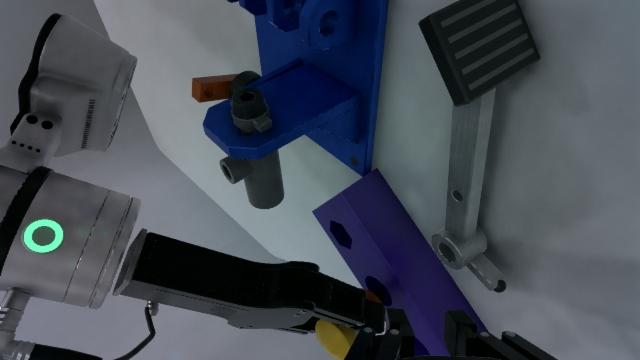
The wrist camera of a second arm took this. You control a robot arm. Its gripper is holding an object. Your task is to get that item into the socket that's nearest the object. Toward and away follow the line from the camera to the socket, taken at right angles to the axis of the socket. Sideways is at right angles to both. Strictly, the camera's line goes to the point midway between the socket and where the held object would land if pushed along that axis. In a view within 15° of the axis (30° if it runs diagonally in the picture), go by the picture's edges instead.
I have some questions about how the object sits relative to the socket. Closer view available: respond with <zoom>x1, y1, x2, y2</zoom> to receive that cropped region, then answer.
<zoom>280, 210, 430, 360</zoom>
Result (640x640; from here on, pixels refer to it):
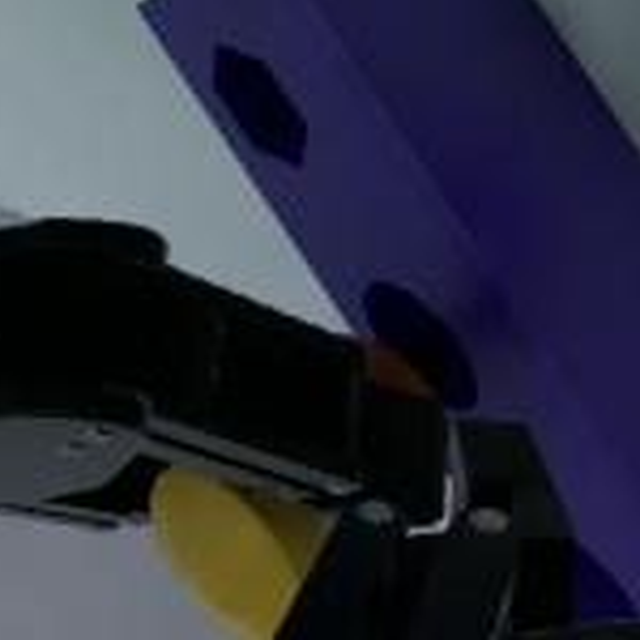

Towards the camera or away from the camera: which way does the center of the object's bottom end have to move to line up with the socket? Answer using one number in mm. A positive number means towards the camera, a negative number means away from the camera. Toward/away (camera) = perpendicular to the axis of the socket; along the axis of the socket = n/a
-8.8

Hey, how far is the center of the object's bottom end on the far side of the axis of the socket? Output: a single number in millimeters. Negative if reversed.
-8.8

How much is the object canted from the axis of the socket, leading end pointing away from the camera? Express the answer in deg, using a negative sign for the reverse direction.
13

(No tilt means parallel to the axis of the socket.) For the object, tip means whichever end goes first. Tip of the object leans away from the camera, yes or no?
Yes
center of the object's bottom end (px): (430, 358)
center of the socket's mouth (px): (418, 346)
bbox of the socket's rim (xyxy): [363, 281, 477, 411]
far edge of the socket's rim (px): (395, 366)
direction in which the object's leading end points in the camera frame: [0.67, -0.38, 0.64]
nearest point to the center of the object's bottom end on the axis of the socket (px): (403, 359)
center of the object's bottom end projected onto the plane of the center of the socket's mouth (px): (446, 344)
